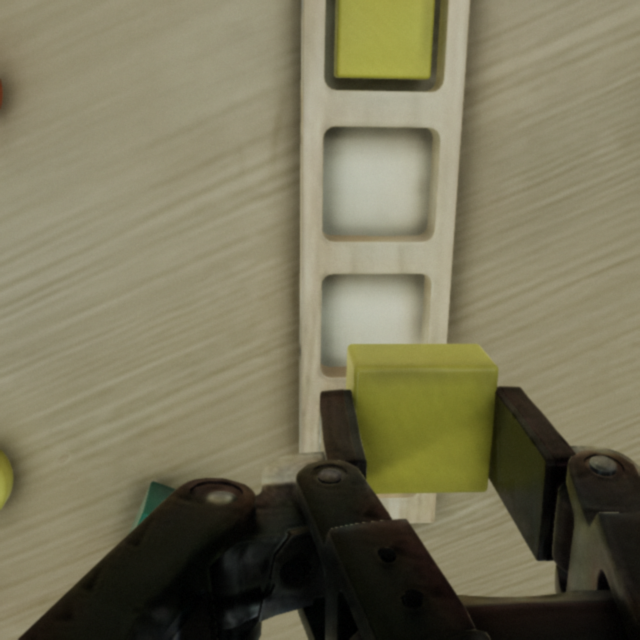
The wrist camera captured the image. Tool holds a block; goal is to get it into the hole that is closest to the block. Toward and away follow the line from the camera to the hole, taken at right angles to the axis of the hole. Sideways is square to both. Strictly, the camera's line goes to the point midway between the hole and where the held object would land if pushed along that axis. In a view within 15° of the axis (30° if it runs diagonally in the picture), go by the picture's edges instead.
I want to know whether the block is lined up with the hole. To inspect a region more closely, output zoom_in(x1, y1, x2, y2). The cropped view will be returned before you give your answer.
zoom_in(250, 200, 580, 530)
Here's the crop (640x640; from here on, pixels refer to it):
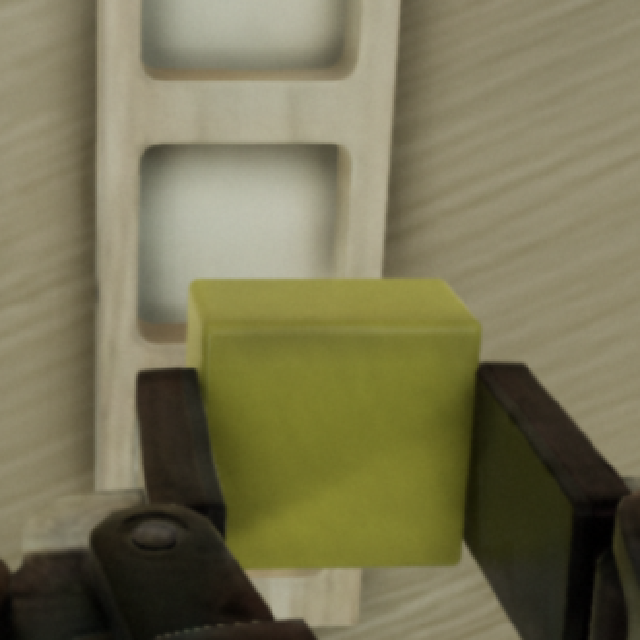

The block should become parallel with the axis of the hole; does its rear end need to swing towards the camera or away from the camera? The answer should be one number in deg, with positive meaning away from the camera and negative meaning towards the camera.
1

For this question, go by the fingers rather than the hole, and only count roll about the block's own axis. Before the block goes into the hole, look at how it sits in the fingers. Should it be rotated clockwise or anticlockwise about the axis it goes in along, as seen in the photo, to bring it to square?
It should be rotated anticlockwise.

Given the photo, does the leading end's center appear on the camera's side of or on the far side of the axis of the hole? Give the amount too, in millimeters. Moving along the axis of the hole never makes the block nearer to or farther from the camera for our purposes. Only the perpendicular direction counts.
11 mm to the camera's side

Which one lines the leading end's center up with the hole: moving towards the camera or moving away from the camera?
away
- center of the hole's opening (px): [242, 245]
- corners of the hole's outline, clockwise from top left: [139, 143], [353, 143], [340, 342], [135, 344]
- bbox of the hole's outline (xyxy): [135, 143, 353, 344]
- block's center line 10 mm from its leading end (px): [325, 427]
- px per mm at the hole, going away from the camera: 5.0
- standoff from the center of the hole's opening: 92 mm
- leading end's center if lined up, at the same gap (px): [348, 462]
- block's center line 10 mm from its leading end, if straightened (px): [326, 427]
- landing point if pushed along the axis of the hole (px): [215, 197]
